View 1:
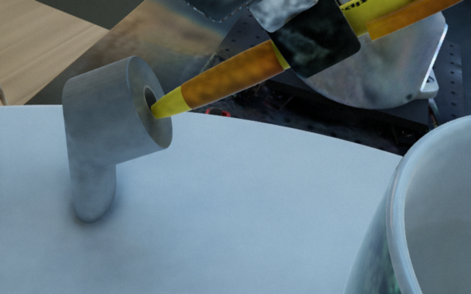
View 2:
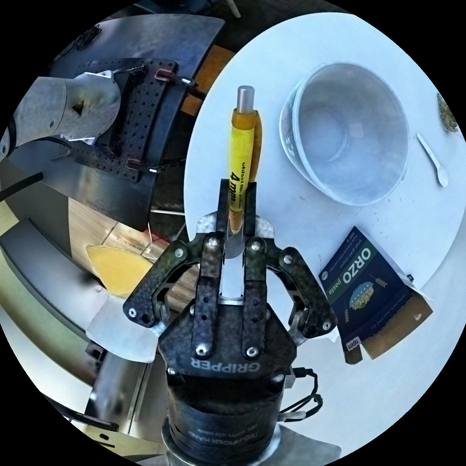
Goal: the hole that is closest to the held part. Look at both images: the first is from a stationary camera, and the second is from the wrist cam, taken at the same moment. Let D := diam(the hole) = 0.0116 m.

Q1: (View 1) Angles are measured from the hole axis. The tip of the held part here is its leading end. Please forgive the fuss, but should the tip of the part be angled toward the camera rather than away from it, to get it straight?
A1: Yes

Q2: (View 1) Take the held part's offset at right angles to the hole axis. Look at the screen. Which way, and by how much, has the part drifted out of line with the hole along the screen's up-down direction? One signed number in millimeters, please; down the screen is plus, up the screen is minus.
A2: +4.0 mm

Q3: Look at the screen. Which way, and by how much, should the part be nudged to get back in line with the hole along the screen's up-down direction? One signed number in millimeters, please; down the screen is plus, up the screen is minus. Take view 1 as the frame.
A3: -4.0 mm

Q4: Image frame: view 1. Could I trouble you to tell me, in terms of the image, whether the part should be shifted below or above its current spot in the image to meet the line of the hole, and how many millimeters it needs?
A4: Above, 4.0 mm

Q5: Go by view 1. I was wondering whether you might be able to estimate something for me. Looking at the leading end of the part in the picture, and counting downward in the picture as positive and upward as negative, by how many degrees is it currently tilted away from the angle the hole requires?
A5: +6°

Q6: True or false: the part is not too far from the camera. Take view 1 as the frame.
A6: True

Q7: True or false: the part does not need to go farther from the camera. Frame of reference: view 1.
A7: False
